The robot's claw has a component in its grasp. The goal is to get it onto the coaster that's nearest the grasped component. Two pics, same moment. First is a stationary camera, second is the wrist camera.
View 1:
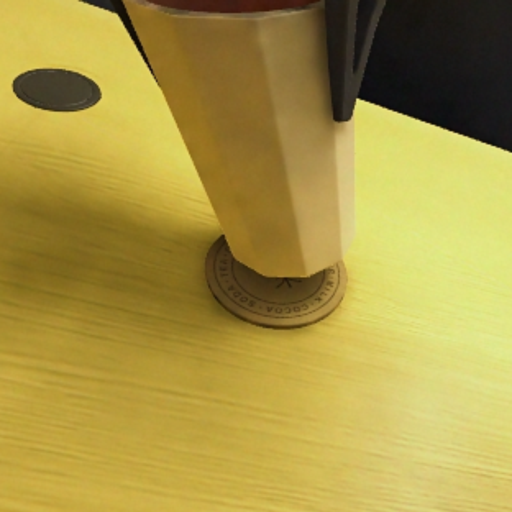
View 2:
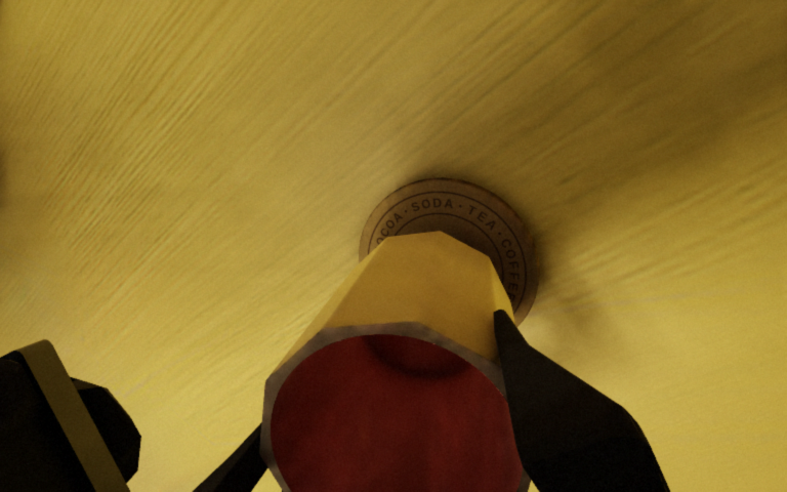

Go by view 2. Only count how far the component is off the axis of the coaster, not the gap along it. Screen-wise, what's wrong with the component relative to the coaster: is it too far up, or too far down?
It's too far down on the screen.

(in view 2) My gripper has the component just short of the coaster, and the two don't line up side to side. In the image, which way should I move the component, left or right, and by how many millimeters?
Right, 2 mm

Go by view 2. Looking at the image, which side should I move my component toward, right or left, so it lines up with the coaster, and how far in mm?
Right, 2 mm

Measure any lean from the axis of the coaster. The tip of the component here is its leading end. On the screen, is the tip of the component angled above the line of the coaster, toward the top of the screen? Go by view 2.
No

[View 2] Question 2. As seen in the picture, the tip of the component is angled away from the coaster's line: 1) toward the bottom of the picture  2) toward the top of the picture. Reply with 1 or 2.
1

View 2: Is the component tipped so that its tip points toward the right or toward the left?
Its tip points toward the left.

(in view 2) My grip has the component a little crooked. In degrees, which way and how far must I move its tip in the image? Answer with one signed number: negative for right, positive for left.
-11°
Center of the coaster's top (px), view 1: (279,268)
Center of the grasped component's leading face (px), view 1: (293,237)
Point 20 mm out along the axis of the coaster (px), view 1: (278,245)
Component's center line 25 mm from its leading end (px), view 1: (285,198)
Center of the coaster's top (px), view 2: (442,270)
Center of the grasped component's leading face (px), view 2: (425,308)
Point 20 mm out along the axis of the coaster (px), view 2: (432,286)
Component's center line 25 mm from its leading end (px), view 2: (420,331)
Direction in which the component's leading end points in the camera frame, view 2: [0.16, -0.28, 0.95]
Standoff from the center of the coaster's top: 24 mm
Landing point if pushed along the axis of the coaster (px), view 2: (438,288)
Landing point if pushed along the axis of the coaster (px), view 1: (293,264)

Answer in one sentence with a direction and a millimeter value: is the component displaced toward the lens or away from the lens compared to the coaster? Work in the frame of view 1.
It is displaced 5 mm away from the lens.

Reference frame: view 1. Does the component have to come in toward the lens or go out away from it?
in

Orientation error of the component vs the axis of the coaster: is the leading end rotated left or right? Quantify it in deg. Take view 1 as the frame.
10° right

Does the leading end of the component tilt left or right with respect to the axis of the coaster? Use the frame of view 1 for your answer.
Right
